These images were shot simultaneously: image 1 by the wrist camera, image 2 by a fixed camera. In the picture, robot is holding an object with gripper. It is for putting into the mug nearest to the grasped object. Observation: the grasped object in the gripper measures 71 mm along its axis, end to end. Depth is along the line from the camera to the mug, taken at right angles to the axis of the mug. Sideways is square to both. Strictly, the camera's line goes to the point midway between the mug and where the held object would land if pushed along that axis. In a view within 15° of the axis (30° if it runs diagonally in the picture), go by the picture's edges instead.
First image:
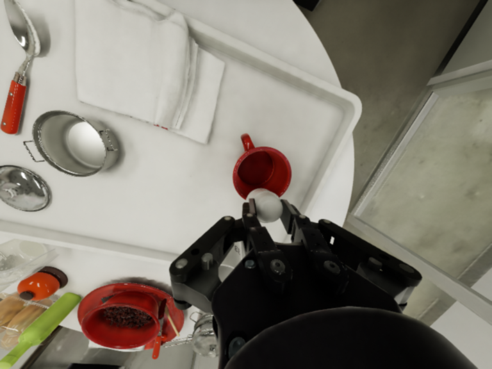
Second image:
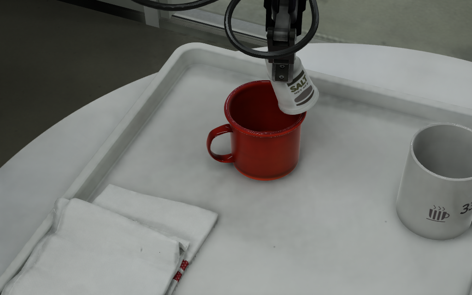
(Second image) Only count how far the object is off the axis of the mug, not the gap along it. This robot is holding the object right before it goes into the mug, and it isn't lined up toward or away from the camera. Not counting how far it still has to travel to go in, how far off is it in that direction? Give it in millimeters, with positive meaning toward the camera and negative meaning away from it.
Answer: +5.6 mm
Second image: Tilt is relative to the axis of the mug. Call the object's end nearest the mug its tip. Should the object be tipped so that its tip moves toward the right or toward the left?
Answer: Its tip should move toward the left.
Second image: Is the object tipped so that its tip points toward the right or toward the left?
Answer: Its tip points toward the right.
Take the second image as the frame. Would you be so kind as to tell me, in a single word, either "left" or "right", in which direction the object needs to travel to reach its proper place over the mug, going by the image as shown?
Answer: left
